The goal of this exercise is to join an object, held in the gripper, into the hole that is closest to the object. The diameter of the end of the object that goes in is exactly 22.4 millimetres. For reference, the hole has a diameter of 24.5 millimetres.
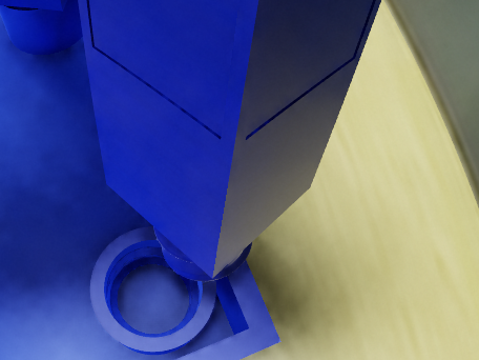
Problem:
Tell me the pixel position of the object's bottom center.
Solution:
x=202, y=245

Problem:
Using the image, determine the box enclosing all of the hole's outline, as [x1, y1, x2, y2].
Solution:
[103, 240, 202, 337]

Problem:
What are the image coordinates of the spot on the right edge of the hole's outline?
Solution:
x=202, y=288

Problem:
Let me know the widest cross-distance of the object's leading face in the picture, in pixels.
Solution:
82 px

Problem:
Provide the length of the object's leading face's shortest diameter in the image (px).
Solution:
73 px

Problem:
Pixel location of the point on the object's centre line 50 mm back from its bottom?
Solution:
x=219, y=96

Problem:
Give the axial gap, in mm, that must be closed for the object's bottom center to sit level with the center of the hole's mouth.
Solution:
Unclear from nearly end-on: roughly 0 to 9 mm. A look from the side would help.

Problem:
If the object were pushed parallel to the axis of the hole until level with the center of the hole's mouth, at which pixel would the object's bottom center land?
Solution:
x=200, y=250

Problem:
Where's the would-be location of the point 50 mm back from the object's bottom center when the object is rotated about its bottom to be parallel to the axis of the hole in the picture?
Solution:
x=231, y=164

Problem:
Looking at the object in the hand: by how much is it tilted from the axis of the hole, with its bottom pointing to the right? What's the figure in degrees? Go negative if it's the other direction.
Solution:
2

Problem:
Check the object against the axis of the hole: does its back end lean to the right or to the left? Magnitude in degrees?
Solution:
Left, 2 degrees

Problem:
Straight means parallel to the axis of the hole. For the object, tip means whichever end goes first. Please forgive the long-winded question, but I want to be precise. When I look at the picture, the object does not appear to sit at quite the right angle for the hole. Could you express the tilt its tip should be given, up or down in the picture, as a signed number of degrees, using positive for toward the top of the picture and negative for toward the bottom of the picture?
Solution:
+15°

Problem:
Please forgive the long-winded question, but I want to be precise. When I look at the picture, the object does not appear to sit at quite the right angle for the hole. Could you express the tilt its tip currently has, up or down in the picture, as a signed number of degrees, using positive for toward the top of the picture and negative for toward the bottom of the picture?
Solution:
-15°

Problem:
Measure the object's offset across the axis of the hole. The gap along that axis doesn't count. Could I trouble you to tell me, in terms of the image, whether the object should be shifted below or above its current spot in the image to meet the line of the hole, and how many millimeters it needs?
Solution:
Below, 9.8 mm

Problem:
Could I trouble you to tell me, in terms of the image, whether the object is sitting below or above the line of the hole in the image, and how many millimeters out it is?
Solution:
Above, 9.8 mm

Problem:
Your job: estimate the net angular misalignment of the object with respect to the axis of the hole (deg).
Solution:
15 degrees
